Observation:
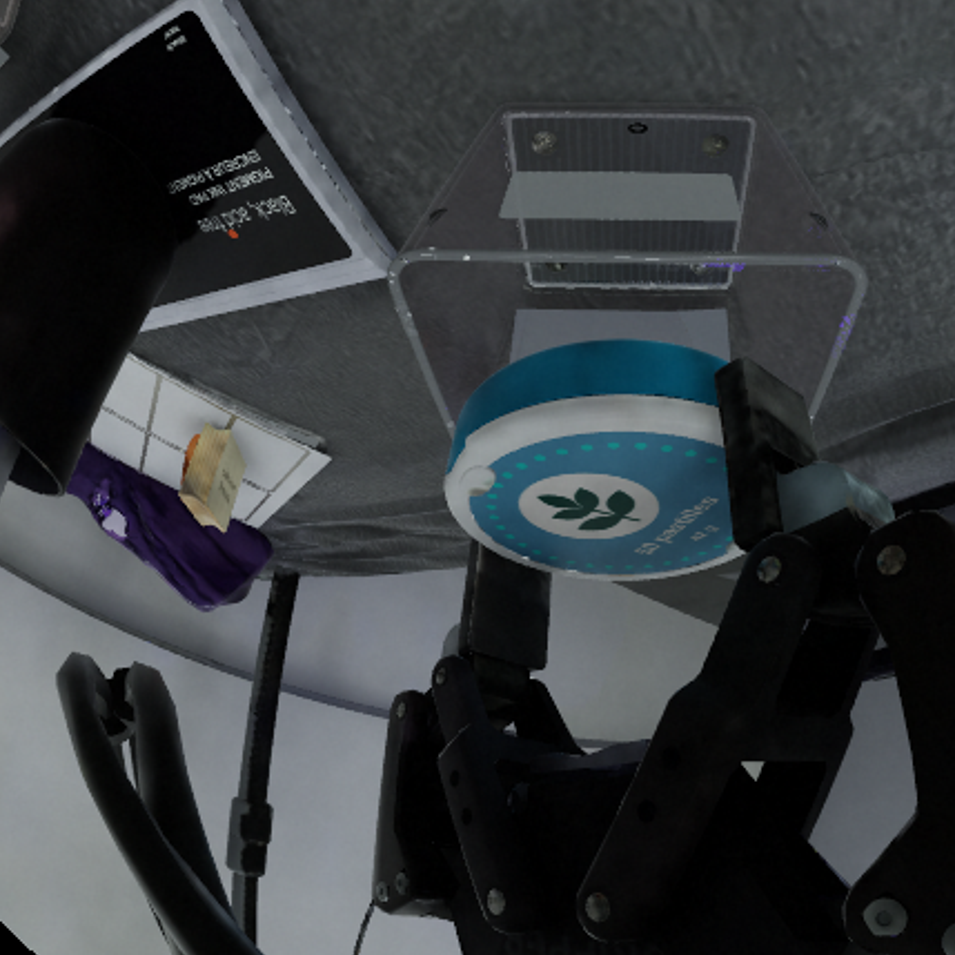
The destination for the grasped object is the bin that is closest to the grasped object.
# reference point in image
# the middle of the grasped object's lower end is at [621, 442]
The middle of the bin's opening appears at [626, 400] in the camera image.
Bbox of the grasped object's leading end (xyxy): [464, 333, 778, 515]
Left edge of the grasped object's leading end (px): [466, 438]
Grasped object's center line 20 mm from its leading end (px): [622, 515]
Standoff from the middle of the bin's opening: 12.1 mm
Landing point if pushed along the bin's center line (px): [622, 399]
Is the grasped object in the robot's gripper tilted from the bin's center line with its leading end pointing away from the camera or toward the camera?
Away
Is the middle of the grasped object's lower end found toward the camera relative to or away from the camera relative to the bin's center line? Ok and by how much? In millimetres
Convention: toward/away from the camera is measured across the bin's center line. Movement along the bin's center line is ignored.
Toward, 0.5 mm
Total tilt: 6°
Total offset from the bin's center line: 1.2 mm
